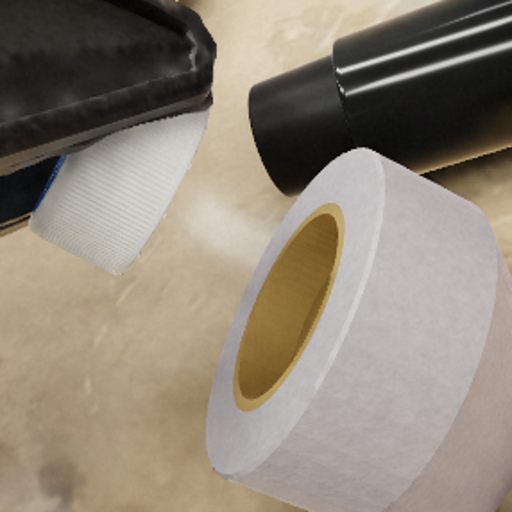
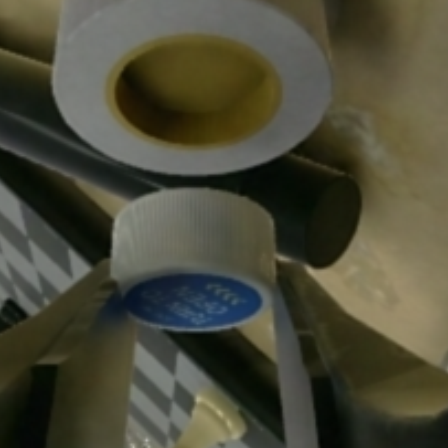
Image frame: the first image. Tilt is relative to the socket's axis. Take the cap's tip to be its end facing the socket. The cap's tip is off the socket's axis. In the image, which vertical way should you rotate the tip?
Up
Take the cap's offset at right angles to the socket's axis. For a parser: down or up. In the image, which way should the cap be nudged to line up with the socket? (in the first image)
down
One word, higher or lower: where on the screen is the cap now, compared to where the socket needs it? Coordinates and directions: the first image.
higher
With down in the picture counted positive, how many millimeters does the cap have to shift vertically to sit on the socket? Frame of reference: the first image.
8 mm
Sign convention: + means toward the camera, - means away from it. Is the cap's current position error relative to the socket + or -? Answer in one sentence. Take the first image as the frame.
The error is -.
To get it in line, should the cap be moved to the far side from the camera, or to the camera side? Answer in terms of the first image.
To the camera side, 4 mm.
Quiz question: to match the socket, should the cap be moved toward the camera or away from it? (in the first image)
Toward it
